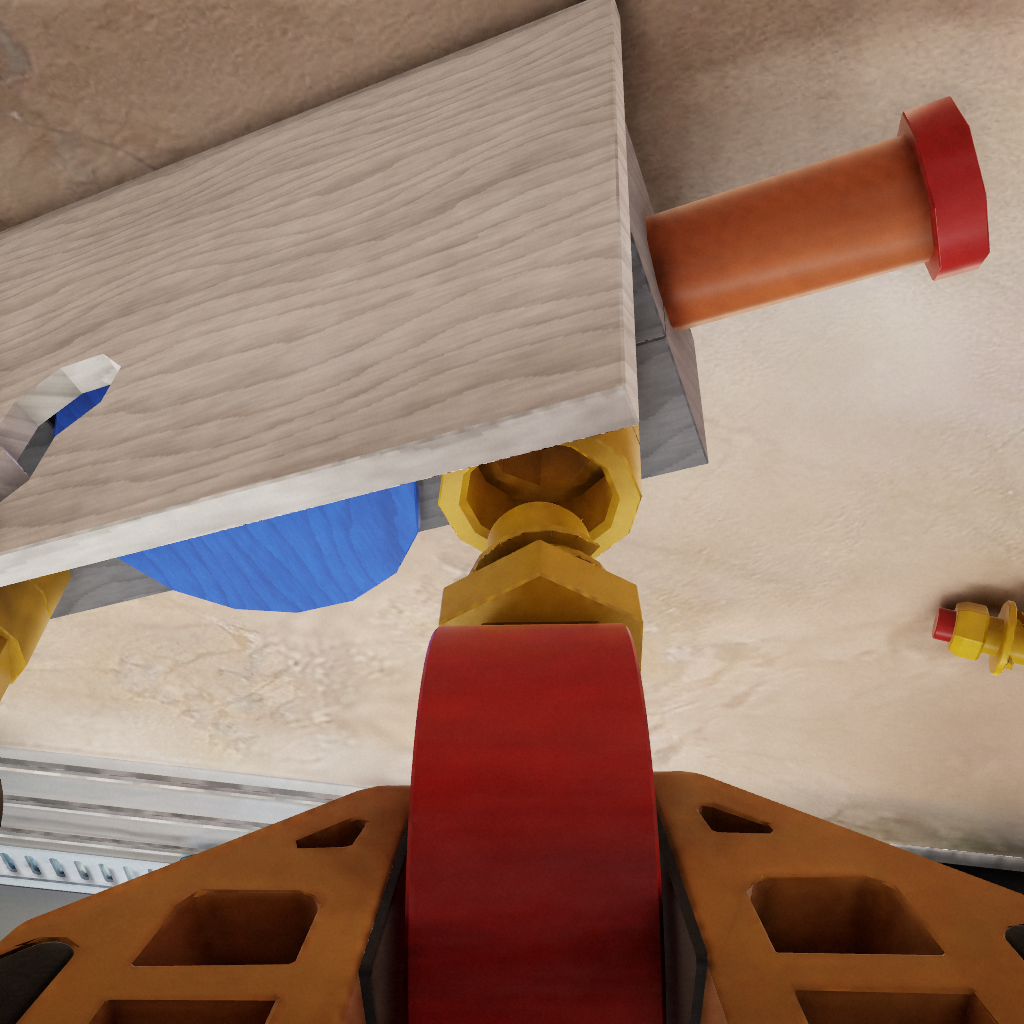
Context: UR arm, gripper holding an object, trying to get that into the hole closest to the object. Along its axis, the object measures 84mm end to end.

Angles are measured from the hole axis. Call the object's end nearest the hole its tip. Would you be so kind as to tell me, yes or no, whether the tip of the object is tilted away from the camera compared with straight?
Yes
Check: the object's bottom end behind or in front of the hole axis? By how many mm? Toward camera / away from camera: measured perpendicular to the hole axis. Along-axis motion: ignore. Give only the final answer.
3.8 mm behind
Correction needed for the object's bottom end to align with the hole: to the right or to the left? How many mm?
0.4 mm left
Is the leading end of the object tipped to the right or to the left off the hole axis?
left
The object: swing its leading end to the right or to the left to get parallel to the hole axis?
right
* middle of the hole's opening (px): (538, 501)
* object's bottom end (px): (538, 540)
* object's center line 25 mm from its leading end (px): (540, 647)
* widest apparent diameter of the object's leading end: 99 px
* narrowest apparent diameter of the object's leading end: 84 px
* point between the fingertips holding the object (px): (534, 816)
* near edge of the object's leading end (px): (540, 496)
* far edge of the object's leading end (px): (536, 581)
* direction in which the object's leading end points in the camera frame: [0.01, -0.51, 0.86]
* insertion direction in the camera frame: [0.06, -0.71, 0.71]
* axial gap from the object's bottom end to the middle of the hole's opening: 4.2 mm
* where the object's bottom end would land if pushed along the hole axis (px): (539, 519)
